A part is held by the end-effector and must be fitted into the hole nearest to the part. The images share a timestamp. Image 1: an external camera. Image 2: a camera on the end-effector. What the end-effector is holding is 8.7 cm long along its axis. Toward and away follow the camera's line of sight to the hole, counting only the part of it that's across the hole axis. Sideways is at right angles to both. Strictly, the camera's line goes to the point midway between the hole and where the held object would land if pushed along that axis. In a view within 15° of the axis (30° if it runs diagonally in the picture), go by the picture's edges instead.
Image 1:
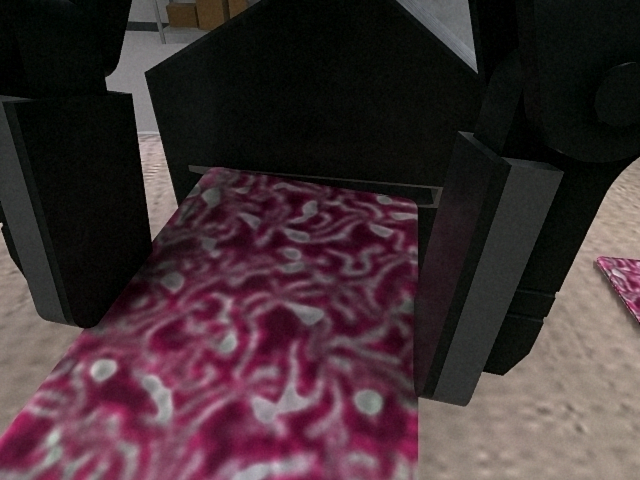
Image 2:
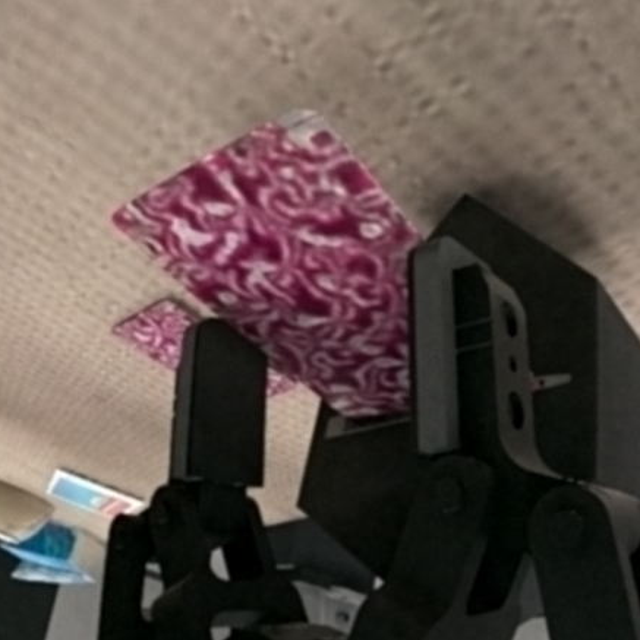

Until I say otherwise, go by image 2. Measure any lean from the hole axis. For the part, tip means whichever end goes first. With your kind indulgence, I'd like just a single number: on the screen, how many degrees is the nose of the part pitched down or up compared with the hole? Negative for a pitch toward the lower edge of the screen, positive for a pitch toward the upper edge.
-5°
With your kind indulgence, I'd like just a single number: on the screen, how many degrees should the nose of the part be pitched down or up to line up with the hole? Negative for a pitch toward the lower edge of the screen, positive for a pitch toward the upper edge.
+5°
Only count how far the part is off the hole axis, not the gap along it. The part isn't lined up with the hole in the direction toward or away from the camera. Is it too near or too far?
Too near
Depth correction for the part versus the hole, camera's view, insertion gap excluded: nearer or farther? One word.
farther
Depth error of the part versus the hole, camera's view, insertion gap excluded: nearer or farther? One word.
nearer
